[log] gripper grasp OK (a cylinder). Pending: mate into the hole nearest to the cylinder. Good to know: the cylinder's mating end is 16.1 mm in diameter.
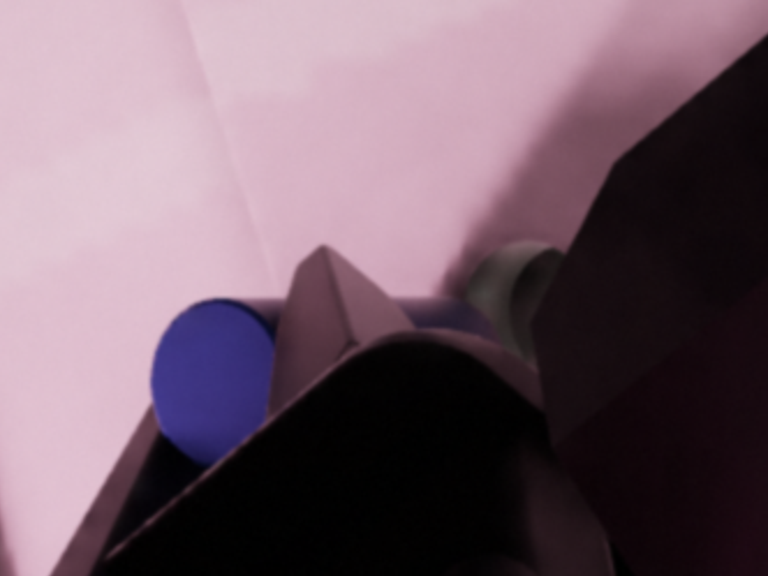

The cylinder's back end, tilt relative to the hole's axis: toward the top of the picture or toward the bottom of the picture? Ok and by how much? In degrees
0 degrees
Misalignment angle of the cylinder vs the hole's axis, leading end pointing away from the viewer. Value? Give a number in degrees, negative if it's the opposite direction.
-1
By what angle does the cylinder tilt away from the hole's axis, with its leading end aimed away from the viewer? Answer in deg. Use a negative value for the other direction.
-1
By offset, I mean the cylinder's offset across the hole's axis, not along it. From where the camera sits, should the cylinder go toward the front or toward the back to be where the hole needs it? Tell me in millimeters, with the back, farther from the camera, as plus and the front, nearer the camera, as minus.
-9.5 mm
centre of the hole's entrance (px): (527, 314)
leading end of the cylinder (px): (445, 366)
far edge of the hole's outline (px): (462, 319)
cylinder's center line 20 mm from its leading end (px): (362, 372)
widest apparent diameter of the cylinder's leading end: 140 px
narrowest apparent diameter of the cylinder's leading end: 121 px
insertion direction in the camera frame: [0.47, 0.18, 0.86]
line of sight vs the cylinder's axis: 27 degrees
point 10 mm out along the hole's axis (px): (492, 316)
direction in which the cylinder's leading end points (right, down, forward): [0.49, 0.18, 0.85]
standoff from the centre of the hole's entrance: 3.6 mm
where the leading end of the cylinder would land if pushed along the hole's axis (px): (458, 364)
